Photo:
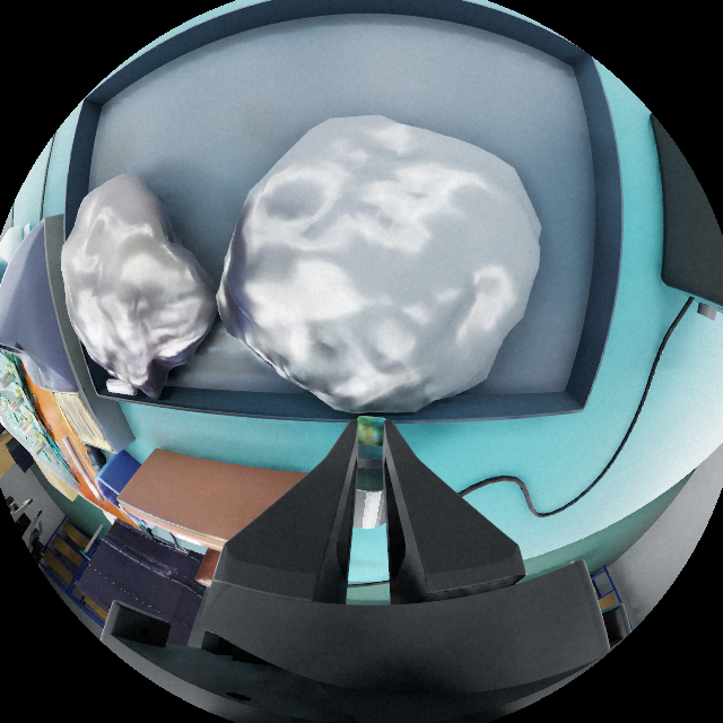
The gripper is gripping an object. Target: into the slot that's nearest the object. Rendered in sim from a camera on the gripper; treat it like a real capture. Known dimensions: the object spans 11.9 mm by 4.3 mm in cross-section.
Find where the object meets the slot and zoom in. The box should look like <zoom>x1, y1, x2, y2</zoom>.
<zoom>300, 380, 420, 500</zoom>
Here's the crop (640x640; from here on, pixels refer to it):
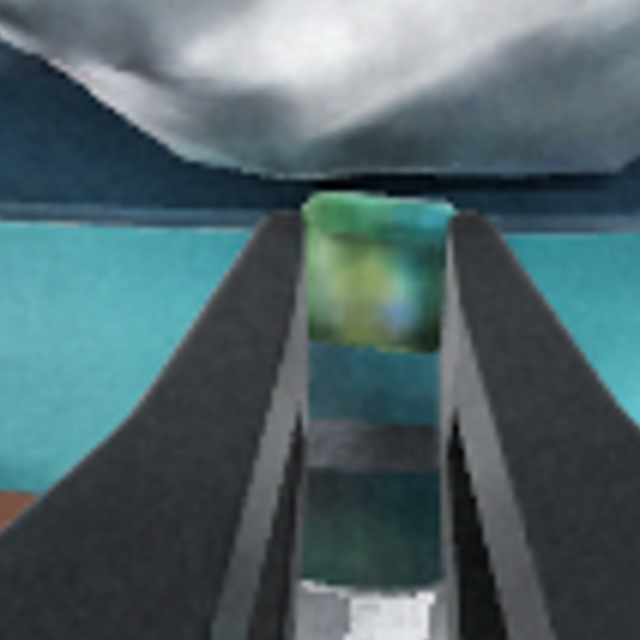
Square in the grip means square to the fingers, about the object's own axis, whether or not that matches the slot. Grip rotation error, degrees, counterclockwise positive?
-6°
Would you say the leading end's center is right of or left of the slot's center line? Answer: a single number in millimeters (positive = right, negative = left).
-0.5
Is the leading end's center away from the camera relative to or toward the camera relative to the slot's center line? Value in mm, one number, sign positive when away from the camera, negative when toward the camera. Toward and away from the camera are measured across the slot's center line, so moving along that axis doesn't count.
-0.9
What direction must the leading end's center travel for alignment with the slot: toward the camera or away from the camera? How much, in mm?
away, 0.9 mm
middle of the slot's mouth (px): (366,445)
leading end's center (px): (372,339)
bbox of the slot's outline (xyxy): [287, 419, 446, 472]
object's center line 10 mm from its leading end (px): (379,243)
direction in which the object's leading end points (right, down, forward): [-0.04, 0.91, 0.41]
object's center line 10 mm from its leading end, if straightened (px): (382,243)
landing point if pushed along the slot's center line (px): (360,452)
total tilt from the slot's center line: 1 deg
